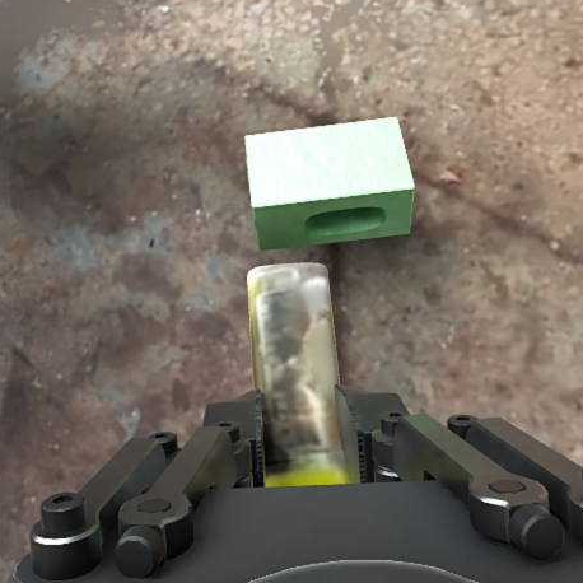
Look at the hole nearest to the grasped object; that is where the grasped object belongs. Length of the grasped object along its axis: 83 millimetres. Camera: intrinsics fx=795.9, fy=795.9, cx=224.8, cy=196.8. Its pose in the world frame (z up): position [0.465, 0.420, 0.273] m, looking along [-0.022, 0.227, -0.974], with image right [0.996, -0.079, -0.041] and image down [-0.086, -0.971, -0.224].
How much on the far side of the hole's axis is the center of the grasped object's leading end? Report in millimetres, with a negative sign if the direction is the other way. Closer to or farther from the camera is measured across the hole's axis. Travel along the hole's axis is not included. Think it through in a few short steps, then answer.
Leading end at (286, 270), hole at (344, 221)
Gap along the axis ≈ 11.0 mm
Pushed straight in, it lands at (282, 240)
Its miss has a component of 9.8 px to the far side
Scale that way ≈ 1.81 px/mm
Offset = 9.8 / 1.81 = 5.4 mm
=> +5.4
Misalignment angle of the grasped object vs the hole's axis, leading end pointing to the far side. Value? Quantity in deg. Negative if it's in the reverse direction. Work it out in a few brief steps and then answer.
If it were straight, the grasped object would be seen about 58° from end-on
It's seen about 64° from end-on
Its tail end leans 64 - 58 = 6° to the far side, so its leading end points to the near side
=> -6
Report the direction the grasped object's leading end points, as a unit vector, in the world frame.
[0.02, 0.95, -0.31]
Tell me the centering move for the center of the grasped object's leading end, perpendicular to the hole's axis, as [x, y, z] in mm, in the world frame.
[19.2, 3.0, 6.7]
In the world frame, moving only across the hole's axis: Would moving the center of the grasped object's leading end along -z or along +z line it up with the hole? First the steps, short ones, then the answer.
Move right ≈ 19.8 mm, along [0.99, 0.04, 0.09]
Move to the far side ≈ -5.4 mm, along [0.10, -0.41, -0.91]
z: 19.8 × 0.09 + -5.4 × -0.91 = 6.7 mm
=> +z
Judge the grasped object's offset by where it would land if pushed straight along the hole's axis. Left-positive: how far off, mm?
19.8 mm
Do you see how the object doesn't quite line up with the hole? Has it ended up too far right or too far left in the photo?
It's ended up too far left.
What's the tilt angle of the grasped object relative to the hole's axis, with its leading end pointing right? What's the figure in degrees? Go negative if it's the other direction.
+1
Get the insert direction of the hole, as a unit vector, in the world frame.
[0.00, 0.91, -0.41]
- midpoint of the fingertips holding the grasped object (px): (296, 396)
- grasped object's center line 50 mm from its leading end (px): (302, 434)
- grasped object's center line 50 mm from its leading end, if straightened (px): (305, 428)
